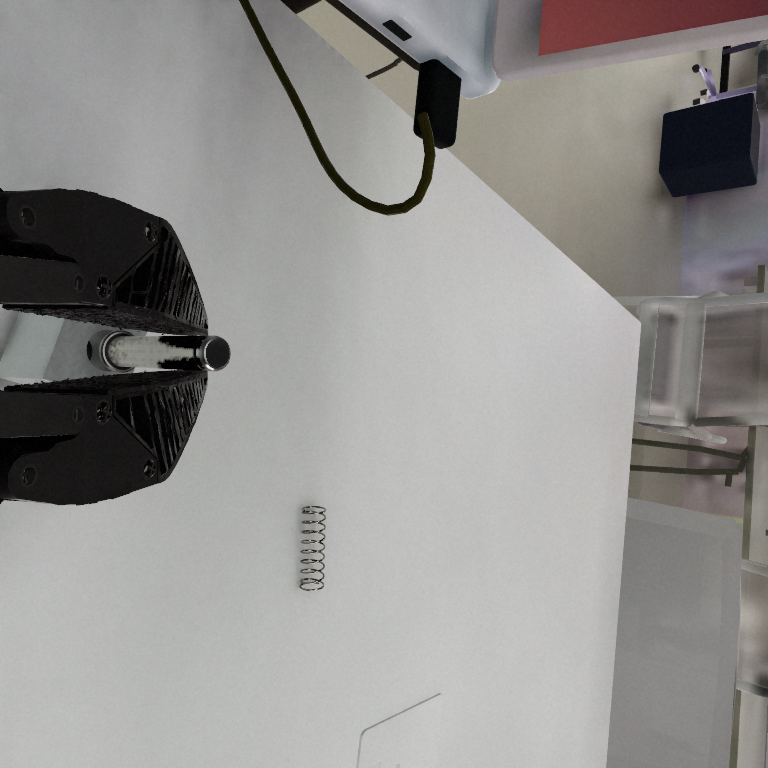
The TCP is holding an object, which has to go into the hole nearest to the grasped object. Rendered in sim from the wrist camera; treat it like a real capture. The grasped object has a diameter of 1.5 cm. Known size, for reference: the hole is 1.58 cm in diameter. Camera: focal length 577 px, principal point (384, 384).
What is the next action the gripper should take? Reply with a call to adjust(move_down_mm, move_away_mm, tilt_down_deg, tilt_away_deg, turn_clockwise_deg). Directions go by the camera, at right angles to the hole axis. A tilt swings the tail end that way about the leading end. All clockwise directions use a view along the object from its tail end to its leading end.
adjust(-0.4, 3.7, -1, -1, 0)

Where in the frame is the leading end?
(119, 351)

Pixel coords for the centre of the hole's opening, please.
(107, 350)

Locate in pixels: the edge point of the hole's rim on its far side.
(128, 350)

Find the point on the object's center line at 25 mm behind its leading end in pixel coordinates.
(157, 352)

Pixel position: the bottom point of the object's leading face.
(120, 372)

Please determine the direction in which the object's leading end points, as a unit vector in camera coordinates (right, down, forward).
[-0.79, -0.05, 0.62]

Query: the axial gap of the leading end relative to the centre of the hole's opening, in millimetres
16.3

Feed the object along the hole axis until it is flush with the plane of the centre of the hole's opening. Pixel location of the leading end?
(98, 351)
